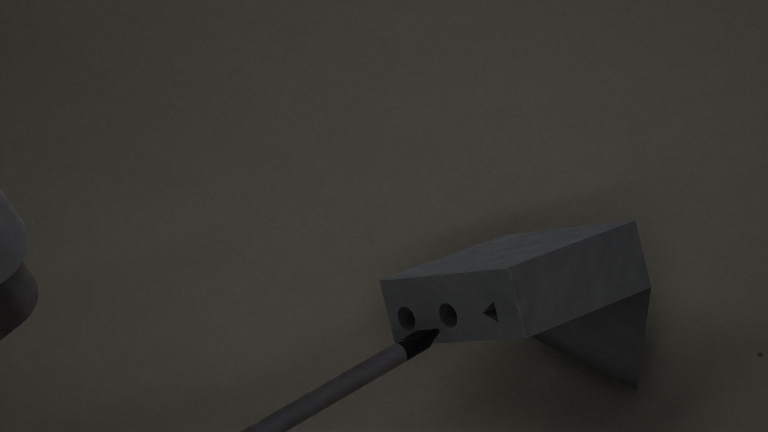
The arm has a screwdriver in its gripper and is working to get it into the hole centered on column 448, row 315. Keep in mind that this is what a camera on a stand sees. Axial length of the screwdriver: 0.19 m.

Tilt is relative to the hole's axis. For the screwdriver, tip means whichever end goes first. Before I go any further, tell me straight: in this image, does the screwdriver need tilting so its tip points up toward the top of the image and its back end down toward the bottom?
No

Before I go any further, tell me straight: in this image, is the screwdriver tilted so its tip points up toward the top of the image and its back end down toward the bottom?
Yes

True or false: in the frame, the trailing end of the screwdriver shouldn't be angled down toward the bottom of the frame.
True

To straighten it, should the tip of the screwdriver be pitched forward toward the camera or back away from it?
The tip should be pitched back away from the camera.

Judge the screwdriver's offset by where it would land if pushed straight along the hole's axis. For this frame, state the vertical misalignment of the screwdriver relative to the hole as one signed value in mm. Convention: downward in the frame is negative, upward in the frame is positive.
-2 mm

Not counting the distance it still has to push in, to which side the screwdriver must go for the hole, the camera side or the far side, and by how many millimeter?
To the far side, 5 mm.

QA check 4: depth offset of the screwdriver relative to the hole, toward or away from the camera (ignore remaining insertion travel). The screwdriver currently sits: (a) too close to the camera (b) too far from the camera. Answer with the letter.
a
